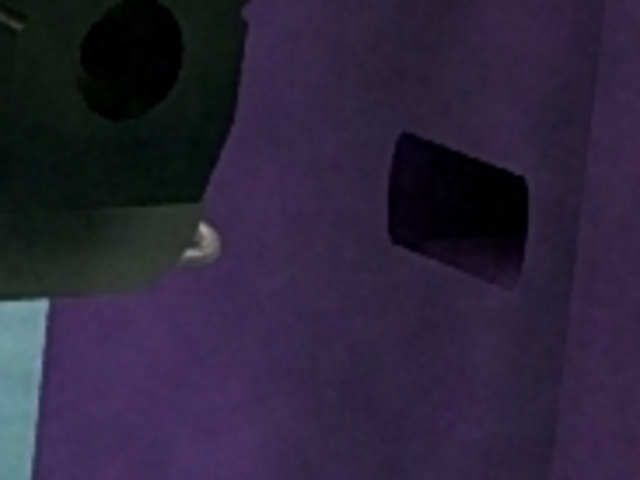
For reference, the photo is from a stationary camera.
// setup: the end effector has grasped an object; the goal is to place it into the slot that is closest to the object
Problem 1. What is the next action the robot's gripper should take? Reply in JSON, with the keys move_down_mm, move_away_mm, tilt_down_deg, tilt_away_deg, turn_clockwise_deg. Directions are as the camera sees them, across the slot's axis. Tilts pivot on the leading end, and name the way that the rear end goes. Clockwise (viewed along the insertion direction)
{"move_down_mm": -0.5, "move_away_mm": -0.7, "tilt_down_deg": 0, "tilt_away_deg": 0, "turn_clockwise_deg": -8}
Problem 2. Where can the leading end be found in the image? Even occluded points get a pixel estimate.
(209, 232)
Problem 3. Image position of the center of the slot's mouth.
(456, 210)
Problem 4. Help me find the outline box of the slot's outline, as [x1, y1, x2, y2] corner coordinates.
[382, 126, 533, 295]
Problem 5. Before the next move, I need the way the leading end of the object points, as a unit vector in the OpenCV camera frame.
[0.84, -0.07, 0.54]
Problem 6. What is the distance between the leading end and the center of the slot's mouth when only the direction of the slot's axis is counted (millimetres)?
16.2 mm
